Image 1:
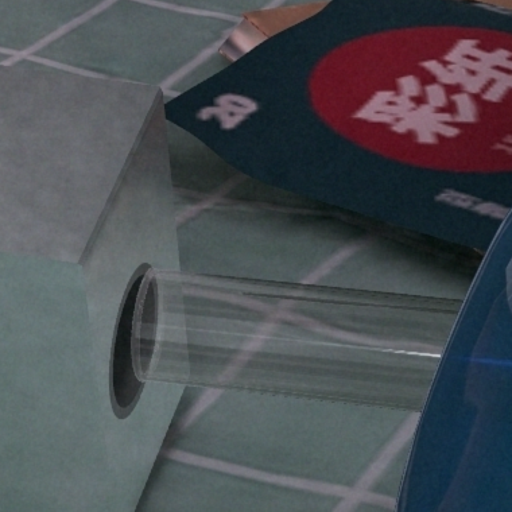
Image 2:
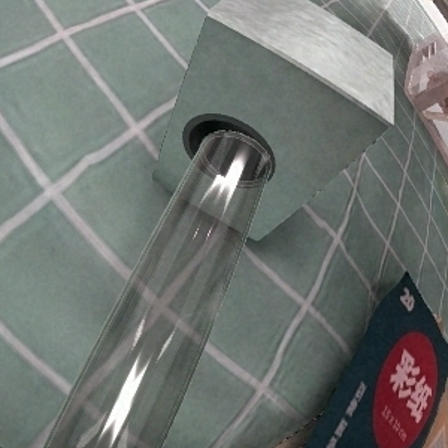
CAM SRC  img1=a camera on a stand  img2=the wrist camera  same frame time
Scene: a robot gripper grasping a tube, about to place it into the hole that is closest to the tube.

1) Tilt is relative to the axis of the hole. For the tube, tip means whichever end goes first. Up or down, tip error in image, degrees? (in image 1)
Down 3°

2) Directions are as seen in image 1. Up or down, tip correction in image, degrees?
Up 3°

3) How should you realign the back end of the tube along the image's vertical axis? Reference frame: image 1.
Tilt it down

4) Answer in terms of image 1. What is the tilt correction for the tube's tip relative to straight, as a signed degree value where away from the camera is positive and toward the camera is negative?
+2°

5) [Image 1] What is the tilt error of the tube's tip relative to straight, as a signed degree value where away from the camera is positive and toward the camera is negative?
-2°

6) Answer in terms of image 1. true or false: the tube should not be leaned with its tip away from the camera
false

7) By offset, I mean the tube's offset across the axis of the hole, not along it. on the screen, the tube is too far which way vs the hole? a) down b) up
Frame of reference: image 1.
b

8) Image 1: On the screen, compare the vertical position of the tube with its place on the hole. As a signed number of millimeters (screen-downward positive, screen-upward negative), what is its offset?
-3 mm
